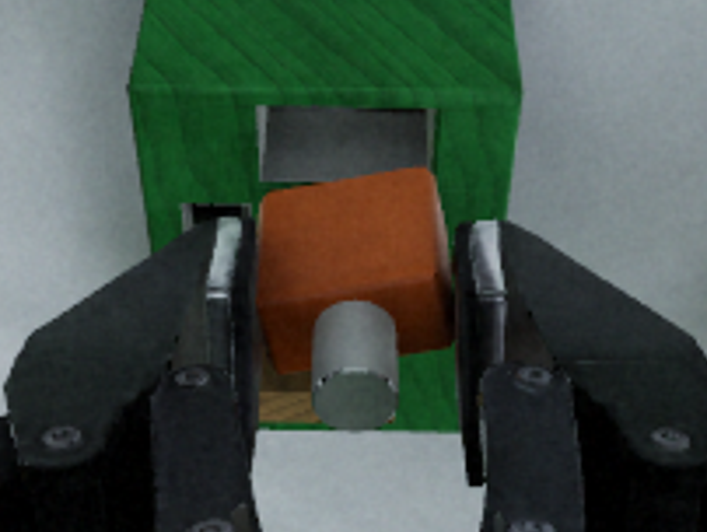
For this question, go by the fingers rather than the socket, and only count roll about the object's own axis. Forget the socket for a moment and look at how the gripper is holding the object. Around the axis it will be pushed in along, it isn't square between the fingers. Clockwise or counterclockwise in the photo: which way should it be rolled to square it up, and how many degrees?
clockwise, 12 degrees

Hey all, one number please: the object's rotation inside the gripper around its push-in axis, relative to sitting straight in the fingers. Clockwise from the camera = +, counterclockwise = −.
-12°

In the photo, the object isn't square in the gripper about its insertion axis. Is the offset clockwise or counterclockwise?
Counterclockwise

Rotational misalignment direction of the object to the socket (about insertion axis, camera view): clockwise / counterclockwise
counterclockwise

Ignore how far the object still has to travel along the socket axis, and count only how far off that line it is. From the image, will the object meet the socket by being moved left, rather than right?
Yes

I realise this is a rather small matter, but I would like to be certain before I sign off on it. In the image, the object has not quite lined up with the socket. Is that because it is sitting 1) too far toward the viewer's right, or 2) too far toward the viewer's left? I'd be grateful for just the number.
1

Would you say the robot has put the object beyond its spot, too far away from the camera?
No

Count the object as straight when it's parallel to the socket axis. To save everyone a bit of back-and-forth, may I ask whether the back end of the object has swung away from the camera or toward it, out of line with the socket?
Toward

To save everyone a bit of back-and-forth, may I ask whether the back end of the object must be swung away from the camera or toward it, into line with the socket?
Away
